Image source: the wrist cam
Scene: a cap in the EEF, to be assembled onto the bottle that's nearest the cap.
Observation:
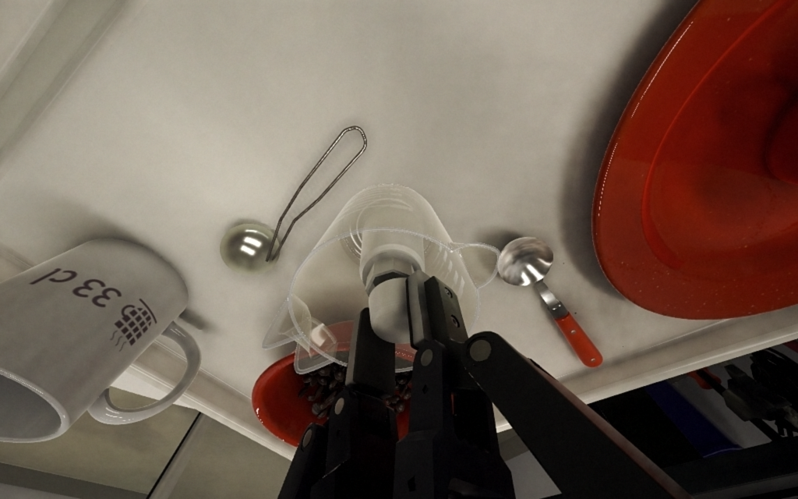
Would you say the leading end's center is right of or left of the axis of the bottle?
right

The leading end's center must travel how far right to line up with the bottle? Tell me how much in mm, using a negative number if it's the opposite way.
-4

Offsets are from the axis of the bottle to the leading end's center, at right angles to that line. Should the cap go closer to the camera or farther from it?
Closer

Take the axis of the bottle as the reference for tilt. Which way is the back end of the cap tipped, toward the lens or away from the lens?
Away from the lens

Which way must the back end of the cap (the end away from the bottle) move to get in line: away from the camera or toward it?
Toward it

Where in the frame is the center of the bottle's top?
[392, 291]

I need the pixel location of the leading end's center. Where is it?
[401, 301]

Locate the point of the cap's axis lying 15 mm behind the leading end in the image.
[402, 326]

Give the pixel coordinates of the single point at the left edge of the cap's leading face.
[368, 302]

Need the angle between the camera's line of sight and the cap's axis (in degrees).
49 degrees

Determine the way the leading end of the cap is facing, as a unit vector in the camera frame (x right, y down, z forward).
[-0.04, -0.61, 0.79]

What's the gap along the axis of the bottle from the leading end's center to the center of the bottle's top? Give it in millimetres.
3 mm

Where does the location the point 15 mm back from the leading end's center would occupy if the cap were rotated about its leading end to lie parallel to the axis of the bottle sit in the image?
[402, 324]

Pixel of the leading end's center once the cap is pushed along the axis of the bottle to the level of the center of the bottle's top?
[401, 297]
